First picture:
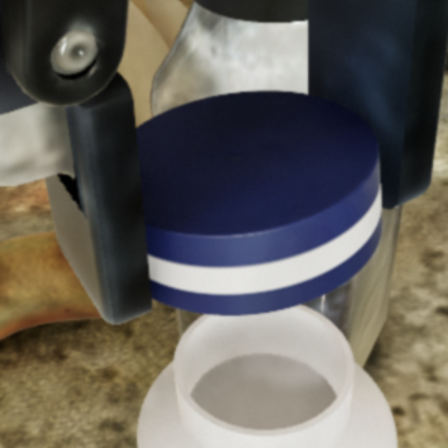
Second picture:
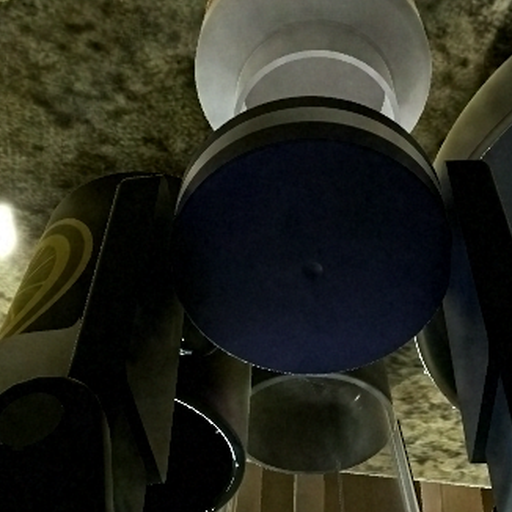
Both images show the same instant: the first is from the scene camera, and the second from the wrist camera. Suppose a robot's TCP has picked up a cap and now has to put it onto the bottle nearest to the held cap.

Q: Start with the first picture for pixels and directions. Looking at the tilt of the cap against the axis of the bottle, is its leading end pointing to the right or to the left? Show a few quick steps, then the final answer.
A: Leading end at (242, 229)
10 mm back along its center line: (237, 174)
If it were straight, that would be at (240, 178)
The difference has a component of 3.9 px to the left
At about 7.01 px/mm, that's 3.9 / 7.01 = 0.6 mm
Its tail end leans asin(0.6 / 10) = 3° that way, so its leading end points to the right
=> Right
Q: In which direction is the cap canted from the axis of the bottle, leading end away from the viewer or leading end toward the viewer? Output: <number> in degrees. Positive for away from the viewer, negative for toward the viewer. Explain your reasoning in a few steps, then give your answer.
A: If it were straight, the cap would be seen about 48° from end-on
It's seen about 54° from end-on
Its tail end leans 54 - 48 = 6° away from the viewer, so its leading end points toward the viewer
=> -6
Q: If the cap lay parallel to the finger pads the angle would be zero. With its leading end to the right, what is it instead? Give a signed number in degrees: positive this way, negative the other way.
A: -1
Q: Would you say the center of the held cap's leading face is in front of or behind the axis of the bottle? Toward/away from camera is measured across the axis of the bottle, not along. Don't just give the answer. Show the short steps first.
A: The first picture: leading end at (242, 229), bottle at (261, 361)
The second picture: leading end at (310, 220), bottle at (316, 130)
Let g be the gap along the axis, d the offset away from the first picture's camera, and s the offset to the right in the first picture
s ≈ -2.5 mm
In the first picture it looks 20.2 mm out along the axis: 0.63 g + 0.78 d + 0.01 s = 20.2
In the second picture it looks 13.5 mm out along the axis: 0.49 g - 0.75 d + 0.45 s = 13.5
Solving: g = 31.1 mm, d = 0.8 mm
=> Behind
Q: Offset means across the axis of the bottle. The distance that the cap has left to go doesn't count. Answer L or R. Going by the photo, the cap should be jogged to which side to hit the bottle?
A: R
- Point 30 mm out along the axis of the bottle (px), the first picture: (259, 237)
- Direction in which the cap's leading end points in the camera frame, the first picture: [0.21, 0.76, 0.62]
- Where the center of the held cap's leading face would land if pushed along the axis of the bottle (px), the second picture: (307, 120)
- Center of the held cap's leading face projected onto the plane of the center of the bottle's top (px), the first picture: (247, 358)
